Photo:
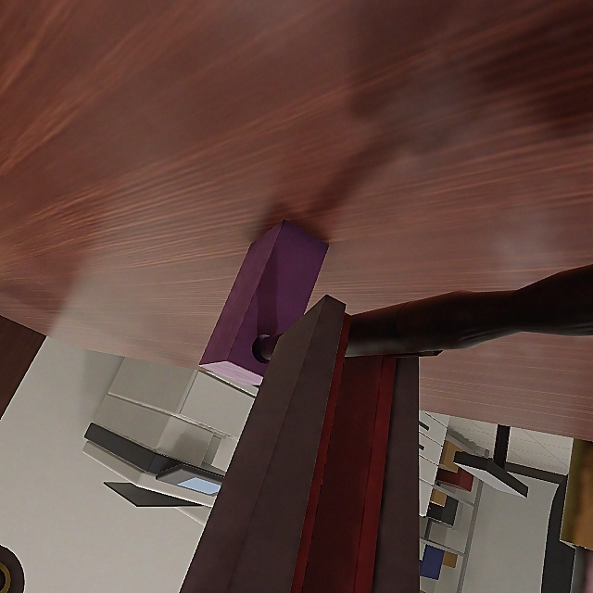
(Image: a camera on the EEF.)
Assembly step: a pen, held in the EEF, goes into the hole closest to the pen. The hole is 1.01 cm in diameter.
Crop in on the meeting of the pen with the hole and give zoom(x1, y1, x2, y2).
zoom(220, 300, 320, 400)
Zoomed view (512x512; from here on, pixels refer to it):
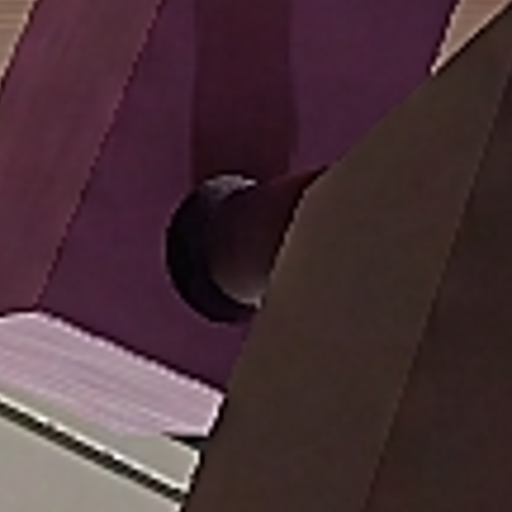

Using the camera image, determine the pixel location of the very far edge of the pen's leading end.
[314, 234]

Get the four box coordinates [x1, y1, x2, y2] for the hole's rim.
[165, 177, 301, 324]

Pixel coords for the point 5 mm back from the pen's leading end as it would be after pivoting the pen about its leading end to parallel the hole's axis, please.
[287, 239]

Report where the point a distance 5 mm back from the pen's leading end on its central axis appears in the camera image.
[279, 241]

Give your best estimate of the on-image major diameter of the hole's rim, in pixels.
148 px

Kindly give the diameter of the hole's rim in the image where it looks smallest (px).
135 px

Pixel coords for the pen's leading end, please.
[257, 245]

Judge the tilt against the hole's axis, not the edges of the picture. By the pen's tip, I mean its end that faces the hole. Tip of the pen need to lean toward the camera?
Yes

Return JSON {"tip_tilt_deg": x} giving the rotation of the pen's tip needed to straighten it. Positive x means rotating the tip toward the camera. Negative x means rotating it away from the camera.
{"tip_tilt_deg": 6.5}

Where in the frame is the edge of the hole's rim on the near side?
[166, 263]

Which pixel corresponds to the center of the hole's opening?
[234, 250]

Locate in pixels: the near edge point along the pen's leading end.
[199, 255]
